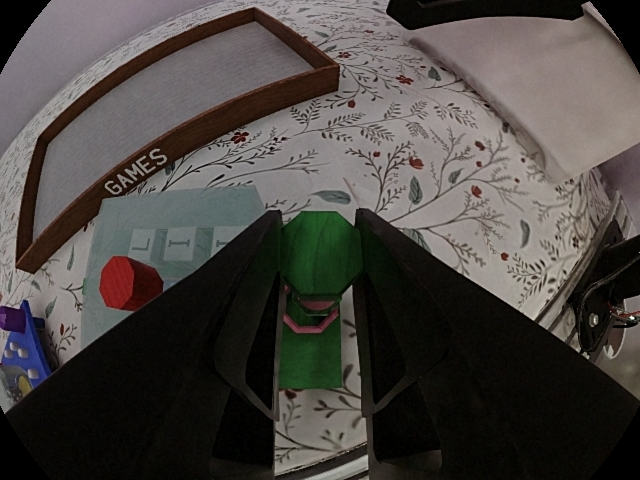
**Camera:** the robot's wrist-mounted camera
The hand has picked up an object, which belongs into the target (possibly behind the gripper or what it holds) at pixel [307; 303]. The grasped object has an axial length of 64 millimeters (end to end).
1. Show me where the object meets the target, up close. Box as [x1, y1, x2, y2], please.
[260, 240, 380, 360]
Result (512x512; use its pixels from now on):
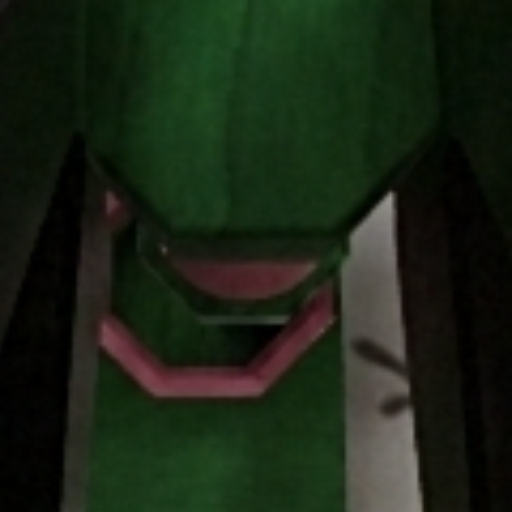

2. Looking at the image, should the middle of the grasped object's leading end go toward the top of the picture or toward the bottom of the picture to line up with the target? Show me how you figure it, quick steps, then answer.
Bottom at (243, 229), target at (203, 270)
Gap along the axis ≈ 12.8 mm
Pushed straight in, it lands at (243, 239)
Its miss has a component of 30.8 px toward the top of the picture
Scale that way ≈ 7.88 px/mm
Offset = 30.8 / 7.88 = 3.9 mm
Answer: down

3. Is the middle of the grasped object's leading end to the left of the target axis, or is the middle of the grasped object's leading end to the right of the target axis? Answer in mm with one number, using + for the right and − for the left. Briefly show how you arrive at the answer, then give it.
Bottom at (243, 229), target at (203, 270)
Gap along the axis ≈ 12.8 mm
Pushed straight in, it lands at (243, 239)
Its miss has a component of 39.6 px to the right
Scale that way ≈ 7.98 px/mm
Offset = 39.6 / 7.98 = 5.0 mm
Answer: +5.0

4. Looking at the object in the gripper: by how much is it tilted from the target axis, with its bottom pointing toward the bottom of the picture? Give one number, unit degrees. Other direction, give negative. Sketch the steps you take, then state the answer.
Bottom at (243, 229)
50 mm back along its center line: (250, 109)
If it were straight, that would be at (243, 153)
The difference has a component of 44.2 px toward the top of the picture
At about 14.37 px/mm, that's 44.2 / 14.37 = 3.1 mm
Its tail end leans asin(3.1 / 50) = 4° that way, so its bottom points toward the bottom of the picture
Answer: +4
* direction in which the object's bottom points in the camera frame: [-0.02, 0.37, 0.93]
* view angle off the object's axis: 9 degrees
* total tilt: 4 degrees
